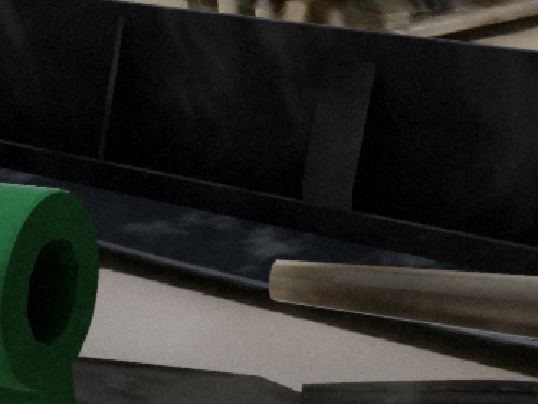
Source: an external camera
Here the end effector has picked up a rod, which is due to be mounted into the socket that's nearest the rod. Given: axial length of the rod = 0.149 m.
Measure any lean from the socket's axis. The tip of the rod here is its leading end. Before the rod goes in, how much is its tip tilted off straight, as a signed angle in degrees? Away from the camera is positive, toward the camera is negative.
+2°
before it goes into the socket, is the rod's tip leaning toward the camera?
no
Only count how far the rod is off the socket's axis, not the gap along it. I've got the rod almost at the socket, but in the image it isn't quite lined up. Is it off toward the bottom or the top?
top
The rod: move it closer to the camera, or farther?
Farther
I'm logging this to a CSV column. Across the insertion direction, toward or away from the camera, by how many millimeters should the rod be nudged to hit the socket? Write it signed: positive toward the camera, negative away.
-1.5
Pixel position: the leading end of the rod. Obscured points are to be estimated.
(275,280)
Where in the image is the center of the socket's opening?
(53,290)
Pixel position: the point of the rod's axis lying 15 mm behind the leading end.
(419,295)
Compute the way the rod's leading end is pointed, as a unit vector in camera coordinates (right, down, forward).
[-0.93, -0.06, 0.36]
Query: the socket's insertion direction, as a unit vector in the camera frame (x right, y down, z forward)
[-0.94, -0.07, 0.33]
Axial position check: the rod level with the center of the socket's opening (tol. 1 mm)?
No
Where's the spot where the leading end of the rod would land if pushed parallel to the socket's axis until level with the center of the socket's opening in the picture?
(52,253)
